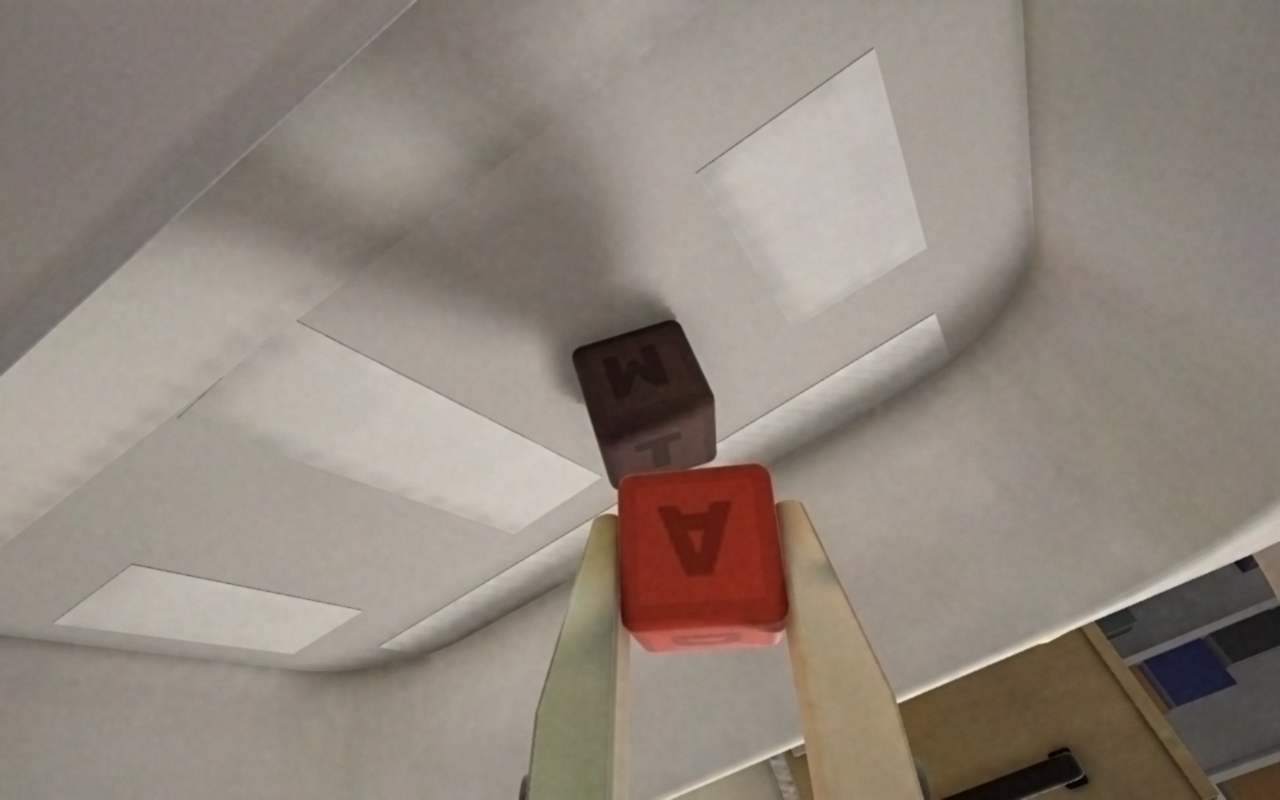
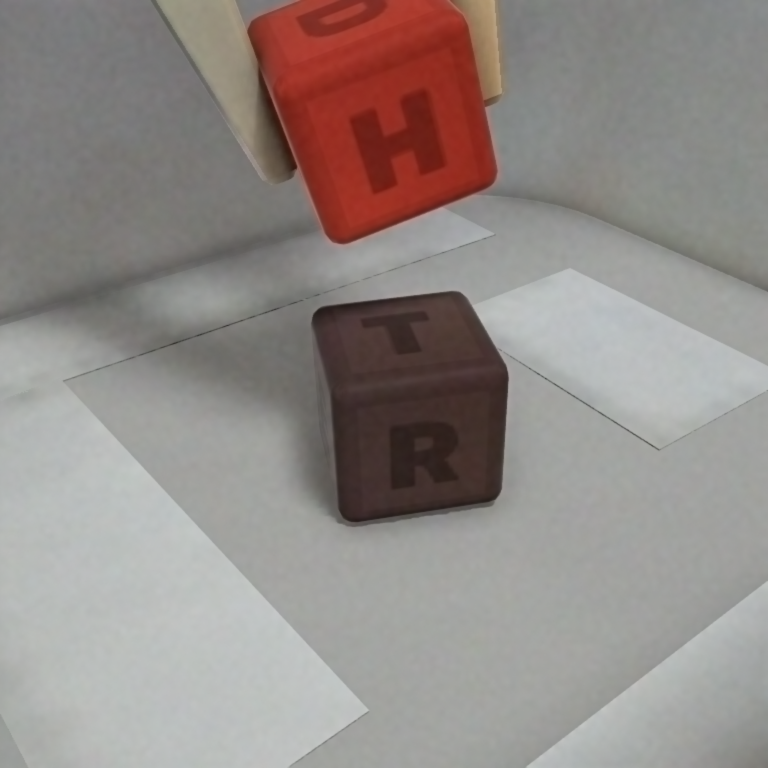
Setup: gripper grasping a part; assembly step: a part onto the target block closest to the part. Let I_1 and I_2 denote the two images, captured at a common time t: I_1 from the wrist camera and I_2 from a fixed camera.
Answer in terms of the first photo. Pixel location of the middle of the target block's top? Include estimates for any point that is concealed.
(663, 451)

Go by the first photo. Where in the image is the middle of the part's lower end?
(696, 491)

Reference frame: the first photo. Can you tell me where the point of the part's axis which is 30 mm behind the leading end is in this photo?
(707, 619)

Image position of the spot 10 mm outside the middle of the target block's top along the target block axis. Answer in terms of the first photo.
(674, 480)

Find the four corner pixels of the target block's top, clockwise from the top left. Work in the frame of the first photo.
(600, 437), (714, 401), (717, 463), (617, 495)

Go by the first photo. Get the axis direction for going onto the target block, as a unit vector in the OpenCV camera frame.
[-0.29, -0.75, 0.59]

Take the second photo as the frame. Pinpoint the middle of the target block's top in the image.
(404, 332)

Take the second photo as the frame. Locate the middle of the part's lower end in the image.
(395, 181)

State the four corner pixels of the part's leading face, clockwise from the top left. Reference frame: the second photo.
(302, 173), (446, 117), (501, 189), (336, 254)

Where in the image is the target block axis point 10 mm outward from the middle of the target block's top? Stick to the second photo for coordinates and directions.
(403, 287)

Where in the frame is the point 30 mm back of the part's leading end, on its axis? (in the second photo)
(352, 37)

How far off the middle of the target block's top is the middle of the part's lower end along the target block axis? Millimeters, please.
24.6 mm

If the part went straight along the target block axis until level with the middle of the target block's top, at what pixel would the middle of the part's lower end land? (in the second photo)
(397, 290)

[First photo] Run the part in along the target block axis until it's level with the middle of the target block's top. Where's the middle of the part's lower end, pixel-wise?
(665, 414)

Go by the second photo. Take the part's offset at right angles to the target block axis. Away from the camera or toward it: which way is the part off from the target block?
away

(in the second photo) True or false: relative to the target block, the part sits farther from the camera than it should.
True

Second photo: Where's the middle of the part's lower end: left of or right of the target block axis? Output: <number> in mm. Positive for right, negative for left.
-1.3

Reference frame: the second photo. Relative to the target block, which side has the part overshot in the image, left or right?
Left

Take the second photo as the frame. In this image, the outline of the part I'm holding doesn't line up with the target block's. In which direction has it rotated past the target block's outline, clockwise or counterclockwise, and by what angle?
Counterclockwise, 3°.

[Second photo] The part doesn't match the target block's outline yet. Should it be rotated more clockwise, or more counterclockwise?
It should be rotated more clockwise.

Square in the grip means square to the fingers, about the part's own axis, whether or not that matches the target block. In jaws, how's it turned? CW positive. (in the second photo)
-2°

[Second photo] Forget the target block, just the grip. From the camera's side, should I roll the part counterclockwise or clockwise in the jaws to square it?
clockwise

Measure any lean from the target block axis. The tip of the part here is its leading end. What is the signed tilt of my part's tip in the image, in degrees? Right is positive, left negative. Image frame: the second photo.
13°

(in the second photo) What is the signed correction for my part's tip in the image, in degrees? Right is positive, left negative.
-13°

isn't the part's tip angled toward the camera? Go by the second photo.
no

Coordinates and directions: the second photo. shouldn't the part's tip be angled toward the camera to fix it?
yes

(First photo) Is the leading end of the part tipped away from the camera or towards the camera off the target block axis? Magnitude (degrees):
towards, 6°

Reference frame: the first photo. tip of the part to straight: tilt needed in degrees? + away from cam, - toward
+6°
